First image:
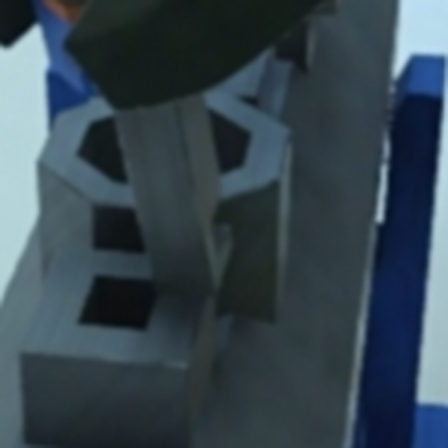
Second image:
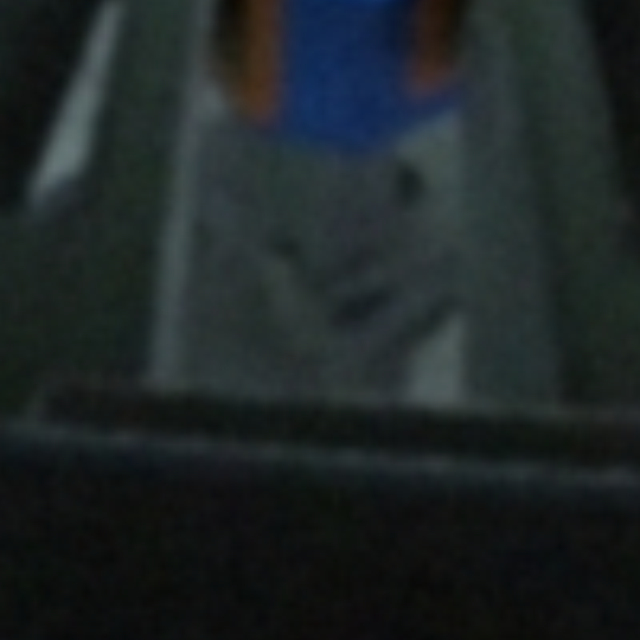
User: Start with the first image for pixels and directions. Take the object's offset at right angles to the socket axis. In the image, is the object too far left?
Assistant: No

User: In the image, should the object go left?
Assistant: Yes

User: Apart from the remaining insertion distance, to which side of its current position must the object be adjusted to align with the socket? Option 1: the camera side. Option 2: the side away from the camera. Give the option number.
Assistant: 1

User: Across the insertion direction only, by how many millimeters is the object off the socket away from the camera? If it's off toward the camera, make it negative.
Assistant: +3 mm

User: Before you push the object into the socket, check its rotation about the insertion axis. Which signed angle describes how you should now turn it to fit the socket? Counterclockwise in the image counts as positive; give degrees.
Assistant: +5°

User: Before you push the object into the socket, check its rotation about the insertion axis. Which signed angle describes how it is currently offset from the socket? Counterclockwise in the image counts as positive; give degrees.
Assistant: -5°

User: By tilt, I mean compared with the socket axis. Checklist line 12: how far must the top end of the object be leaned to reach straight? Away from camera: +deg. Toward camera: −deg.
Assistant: 8°

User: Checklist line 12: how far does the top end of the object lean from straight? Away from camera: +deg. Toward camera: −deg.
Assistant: -8°

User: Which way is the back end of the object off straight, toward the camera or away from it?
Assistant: Toward the camera, by 8°.

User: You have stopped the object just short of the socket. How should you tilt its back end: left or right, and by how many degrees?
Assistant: Right, 9°

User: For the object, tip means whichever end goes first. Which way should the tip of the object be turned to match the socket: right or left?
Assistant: Left

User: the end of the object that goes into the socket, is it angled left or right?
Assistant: right
